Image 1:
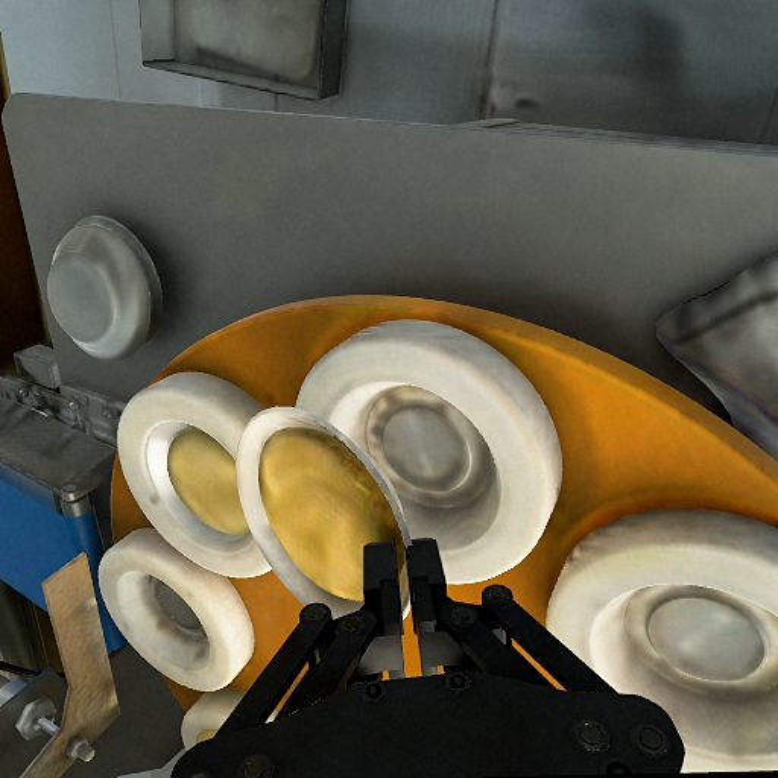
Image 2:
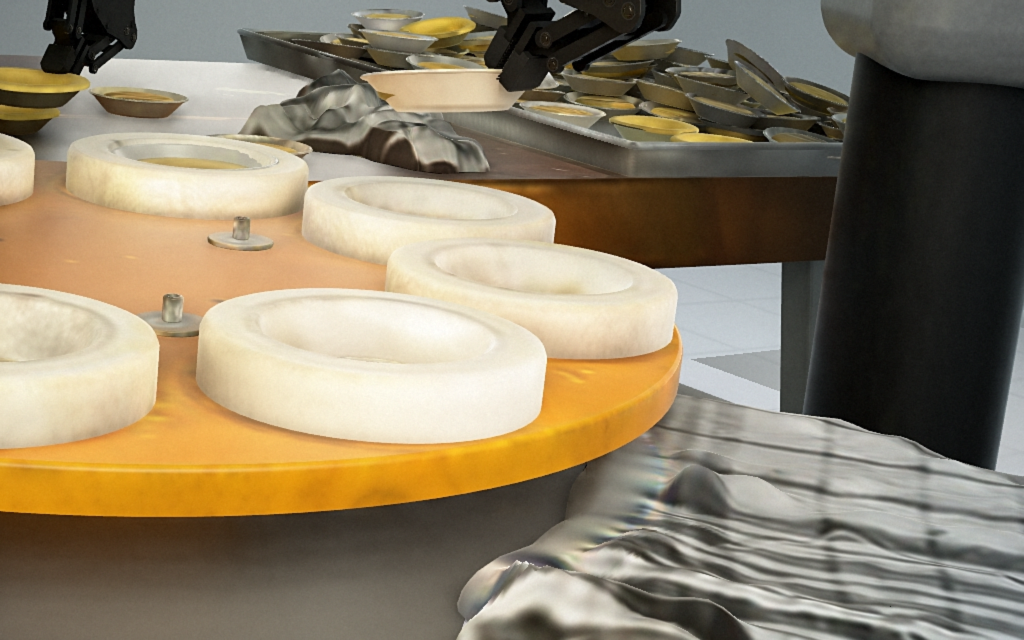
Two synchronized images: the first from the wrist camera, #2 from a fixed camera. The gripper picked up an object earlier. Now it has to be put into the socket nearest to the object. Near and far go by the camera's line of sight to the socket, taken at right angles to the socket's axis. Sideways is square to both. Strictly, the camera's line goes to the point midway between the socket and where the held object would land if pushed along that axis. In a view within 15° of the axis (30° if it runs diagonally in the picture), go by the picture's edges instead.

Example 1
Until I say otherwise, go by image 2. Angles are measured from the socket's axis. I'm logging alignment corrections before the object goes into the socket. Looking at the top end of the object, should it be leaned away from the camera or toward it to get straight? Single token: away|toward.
toward

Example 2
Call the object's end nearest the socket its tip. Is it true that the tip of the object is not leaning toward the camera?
No

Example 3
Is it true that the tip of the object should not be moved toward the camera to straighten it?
Yes

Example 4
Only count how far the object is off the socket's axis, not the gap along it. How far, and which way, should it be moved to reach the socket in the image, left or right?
4.8 mm left

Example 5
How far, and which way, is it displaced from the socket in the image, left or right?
4.8 mm right

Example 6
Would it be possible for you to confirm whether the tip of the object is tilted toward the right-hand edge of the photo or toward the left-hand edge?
It is tilted toward the right-hand edge.

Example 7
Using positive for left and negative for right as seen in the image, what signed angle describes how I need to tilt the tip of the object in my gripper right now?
7.0°

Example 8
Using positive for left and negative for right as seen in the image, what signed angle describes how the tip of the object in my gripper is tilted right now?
-7.0°

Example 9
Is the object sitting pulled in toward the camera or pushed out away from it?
Pushed out away from the camera, 8.2 mm.

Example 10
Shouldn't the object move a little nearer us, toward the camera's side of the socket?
Yes

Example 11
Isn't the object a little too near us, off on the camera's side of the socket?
No
